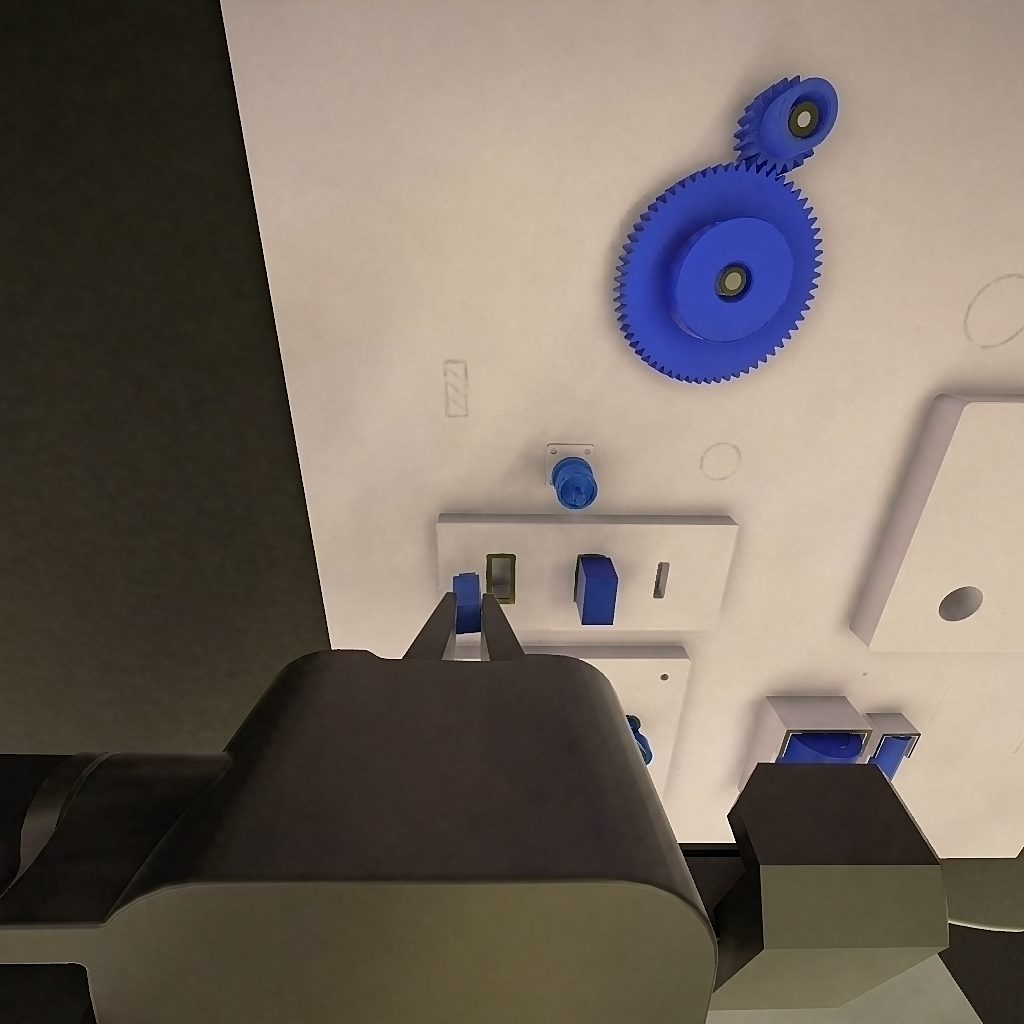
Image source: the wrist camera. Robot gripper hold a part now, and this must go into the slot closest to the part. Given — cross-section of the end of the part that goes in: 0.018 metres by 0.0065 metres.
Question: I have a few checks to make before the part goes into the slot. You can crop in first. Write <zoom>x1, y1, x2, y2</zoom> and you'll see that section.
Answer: <zoom>400, 540, 550, 690</zoom>
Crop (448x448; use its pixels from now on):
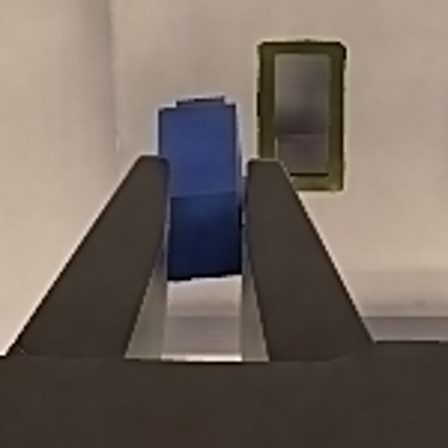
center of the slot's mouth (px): [301, 117]
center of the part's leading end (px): [208, 165]
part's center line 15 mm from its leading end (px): [204, 202]
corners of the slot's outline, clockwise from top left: [273, 54], [330, 54], [328, 177], [273, 177]
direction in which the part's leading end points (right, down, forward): [-0.06, -0.13, 0.99]
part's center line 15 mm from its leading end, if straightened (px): [200, 237]
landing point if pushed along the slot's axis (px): [211, 128]
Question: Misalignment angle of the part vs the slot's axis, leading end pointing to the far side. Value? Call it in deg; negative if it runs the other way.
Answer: 17.4
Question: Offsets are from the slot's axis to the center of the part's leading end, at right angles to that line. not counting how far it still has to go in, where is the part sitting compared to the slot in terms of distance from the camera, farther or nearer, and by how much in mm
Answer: farther, 2 mm
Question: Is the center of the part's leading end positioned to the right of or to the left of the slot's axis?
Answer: left
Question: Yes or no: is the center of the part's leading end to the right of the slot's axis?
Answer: no
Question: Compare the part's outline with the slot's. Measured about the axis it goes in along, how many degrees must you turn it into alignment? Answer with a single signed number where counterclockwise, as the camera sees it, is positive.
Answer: -5.5 degrees
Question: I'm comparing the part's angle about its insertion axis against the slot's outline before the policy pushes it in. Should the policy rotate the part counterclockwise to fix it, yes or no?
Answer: No.
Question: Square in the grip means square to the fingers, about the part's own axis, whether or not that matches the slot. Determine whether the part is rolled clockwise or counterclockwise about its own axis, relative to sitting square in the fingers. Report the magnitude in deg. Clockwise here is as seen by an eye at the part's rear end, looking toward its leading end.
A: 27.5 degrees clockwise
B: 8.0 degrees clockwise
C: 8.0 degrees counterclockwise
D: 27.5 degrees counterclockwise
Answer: C
